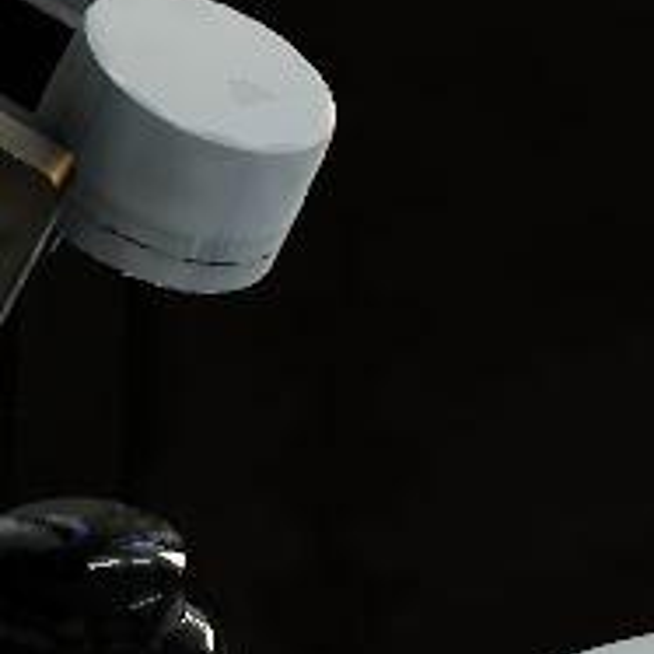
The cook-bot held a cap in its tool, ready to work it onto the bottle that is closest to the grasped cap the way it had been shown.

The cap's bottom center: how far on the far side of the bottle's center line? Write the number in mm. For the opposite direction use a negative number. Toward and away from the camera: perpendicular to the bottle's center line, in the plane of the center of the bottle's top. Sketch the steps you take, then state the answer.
Bottom at (145, 206), bottle at (82, 548)
Gap along the axis ≈ 26.1 mm
Pushed straight on, it lands at (133, 497)
Its miss has a component of 53.2 px away from the camera
Scale that way ≈ 6.32 px/mm
Offset = 53.2 / 6.32 = 8.4 mm
Final answer: 8.4
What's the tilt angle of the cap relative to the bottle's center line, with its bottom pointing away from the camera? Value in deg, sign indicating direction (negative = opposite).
5
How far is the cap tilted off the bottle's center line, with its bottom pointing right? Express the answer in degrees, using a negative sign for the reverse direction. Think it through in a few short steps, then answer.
Bottom at (145, 206)
10 mm back along its center line: (193, 106)
If it were straight, that would be at (149, 91)
The difference has a component of 44.4 px right
At about 13.09 px/mm, that's 44.4 / 13.09 = 3.4 mm
Its back end leans asin(3.4 / 10) = 20° that way, so its bottom points left
Final answer: -20
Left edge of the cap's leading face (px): (15, 160)
